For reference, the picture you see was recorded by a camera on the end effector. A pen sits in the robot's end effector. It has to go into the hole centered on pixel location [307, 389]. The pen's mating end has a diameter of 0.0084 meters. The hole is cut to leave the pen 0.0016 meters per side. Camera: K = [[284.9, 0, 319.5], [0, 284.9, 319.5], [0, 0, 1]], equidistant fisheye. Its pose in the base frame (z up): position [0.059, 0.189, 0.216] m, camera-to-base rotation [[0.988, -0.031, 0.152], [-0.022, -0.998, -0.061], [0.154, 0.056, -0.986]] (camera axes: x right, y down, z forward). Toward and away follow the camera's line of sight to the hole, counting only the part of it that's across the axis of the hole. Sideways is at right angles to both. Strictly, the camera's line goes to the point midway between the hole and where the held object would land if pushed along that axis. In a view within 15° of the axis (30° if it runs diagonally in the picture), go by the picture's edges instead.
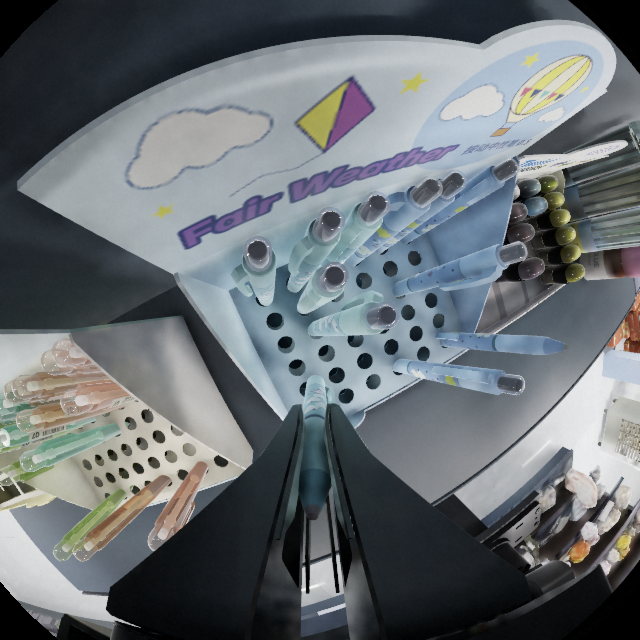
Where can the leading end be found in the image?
[315, 379]
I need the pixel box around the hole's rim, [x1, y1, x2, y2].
[299, 381, 316, 397]
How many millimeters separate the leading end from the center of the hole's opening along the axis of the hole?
1.7 mm
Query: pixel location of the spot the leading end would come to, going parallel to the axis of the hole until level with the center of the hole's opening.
[315, 378]
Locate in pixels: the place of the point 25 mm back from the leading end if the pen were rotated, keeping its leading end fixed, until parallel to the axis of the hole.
[321, 390]
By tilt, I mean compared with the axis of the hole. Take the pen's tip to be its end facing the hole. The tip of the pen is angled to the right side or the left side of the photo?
It is angled to the right side.
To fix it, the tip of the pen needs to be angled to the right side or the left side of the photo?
It needs to be angled to the left side.
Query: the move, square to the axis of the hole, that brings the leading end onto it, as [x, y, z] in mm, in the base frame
[-5.4, -7.3, 0.0]
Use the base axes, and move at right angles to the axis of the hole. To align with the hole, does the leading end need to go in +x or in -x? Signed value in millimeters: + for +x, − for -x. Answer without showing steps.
-5.4
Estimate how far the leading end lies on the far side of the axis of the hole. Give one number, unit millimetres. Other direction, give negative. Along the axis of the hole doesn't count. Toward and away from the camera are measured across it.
-4.8
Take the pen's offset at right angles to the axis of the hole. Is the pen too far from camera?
No
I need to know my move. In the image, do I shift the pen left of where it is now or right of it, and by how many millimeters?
Left of it, 7.7 mm
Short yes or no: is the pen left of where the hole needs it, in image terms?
No
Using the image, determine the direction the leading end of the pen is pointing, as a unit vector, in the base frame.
[0.14, -0.06, -0.99]
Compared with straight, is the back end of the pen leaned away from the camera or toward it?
Toward the camera
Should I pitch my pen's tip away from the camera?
No.
